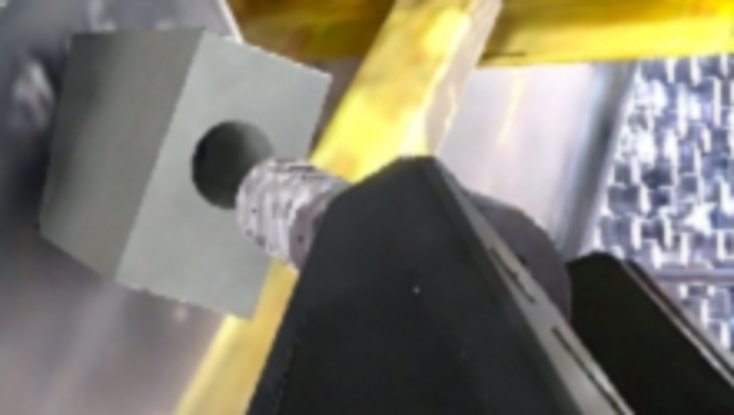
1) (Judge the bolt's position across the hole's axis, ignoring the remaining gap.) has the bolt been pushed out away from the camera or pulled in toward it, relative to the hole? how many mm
pulled in toward the camera, 3 mm
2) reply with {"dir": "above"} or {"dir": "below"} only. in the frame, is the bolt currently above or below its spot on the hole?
{"dir": "below"}
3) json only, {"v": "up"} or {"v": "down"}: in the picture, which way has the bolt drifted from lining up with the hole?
{"v": "down"}
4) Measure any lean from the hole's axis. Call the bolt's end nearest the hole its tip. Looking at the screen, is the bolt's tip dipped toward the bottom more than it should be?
No
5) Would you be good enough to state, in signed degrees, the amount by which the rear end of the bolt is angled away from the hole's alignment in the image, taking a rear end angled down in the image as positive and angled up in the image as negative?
+4°
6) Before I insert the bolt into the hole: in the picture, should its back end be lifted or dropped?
Lifted
